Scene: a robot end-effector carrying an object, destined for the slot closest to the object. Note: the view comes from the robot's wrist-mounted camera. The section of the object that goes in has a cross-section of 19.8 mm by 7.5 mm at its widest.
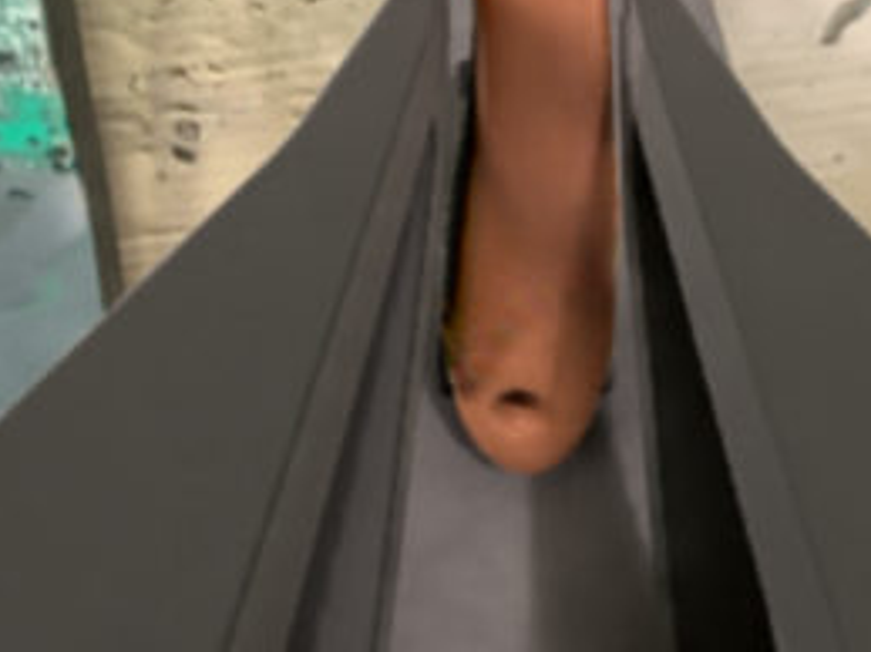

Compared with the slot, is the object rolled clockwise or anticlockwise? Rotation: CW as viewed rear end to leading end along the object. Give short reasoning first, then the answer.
Across its leading end, its midline runs from (496, 445) to (554, 453)
Matched to the slot, that would run from (496, 449) to (554, 448)
So it's rolled about 8° clockwise
Final answer: clockwise
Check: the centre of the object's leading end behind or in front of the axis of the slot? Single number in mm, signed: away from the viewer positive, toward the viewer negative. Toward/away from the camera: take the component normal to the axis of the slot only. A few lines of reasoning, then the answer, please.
Leading end at (525, 449), slot at (525, 357)
Gap along the axis ≈ 0.2 mm
Pushed straight in, it lands at (525, 450)
Its miss has a component of 93.3 px toward the viewer
Scale that way ≈ 7.89 px/mm
Offset = 93.3 / 7.89 = 11.8 mm
Final answer: -11.8
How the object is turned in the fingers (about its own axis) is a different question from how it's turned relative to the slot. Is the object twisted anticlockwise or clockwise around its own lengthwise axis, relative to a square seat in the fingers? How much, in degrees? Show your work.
Across its leading end, its midline runs from (496, 445) to (554, 453)
Square in the fingers, that would run from (496, 448) to (554, 449)
So it's rolled about 6° clockwise
Final answer: 6 degrees clockwise
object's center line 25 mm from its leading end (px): (527, 294)
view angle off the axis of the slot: 37 degrees
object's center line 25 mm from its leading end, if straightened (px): (527, 298)
